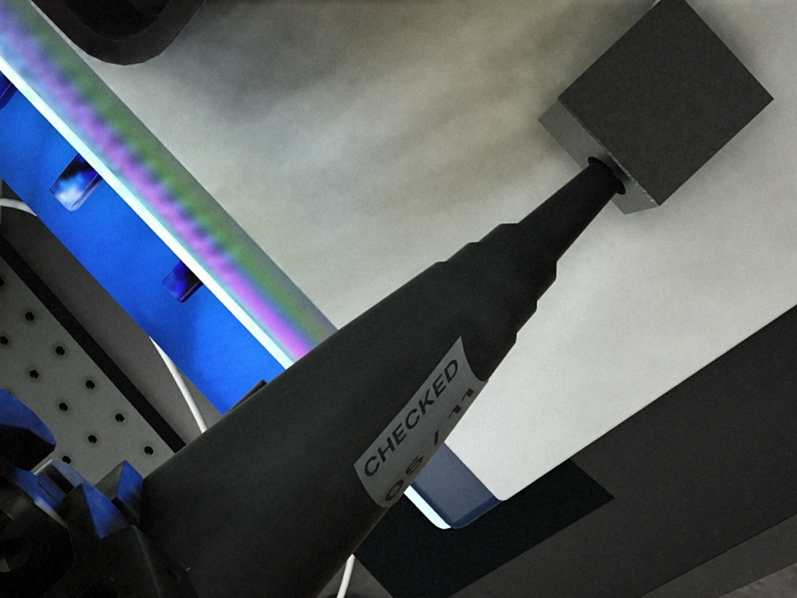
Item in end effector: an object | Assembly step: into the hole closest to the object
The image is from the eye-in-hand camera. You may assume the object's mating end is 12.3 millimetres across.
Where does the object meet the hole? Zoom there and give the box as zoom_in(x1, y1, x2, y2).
zoom_in(500, 120, 680, 300)
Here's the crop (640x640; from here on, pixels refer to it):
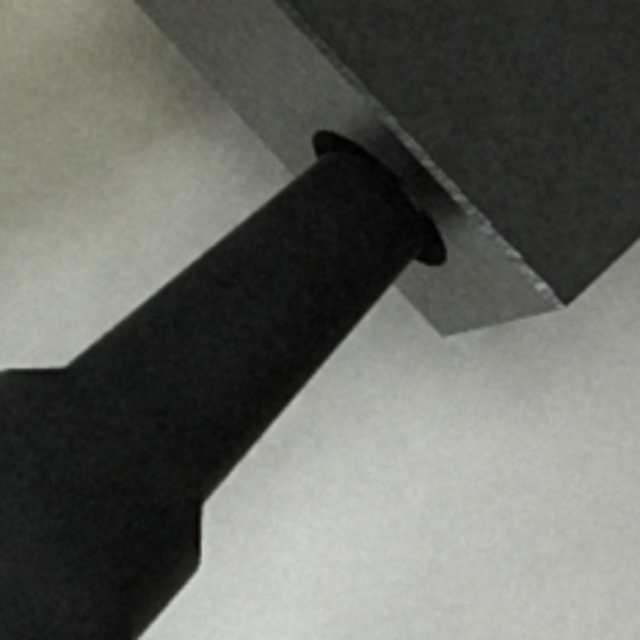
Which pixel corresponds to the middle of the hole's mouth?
(378, 198)
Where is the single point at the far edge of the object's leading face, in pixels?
(344, 228)
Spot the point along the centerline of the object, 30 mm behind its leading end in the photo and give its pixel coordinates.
(89, 476)
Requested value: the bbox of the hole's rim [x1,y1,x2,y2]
[312, 130, 447, 266]
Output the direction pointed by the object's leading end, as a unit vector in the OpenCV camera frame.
[0.72, -0.67, 0.19]
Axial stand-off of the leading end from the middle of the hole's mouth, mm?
1.4 mm
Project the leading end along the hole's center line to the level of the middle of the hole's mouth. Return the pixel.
(383, 192)
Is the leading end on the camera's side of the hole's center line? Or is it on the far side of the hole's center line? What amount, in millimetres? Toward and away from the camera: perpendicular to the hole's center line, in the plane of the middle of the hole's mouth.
camera's side, 1.9 mm
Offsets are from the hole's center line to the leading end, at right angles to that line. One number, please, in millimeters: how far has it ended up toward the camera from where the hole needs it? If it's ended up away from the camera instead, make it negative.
+1.9 mm
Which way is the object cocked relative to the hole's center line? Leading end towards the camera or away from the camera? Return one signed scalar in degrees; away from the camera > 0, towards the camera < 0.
12
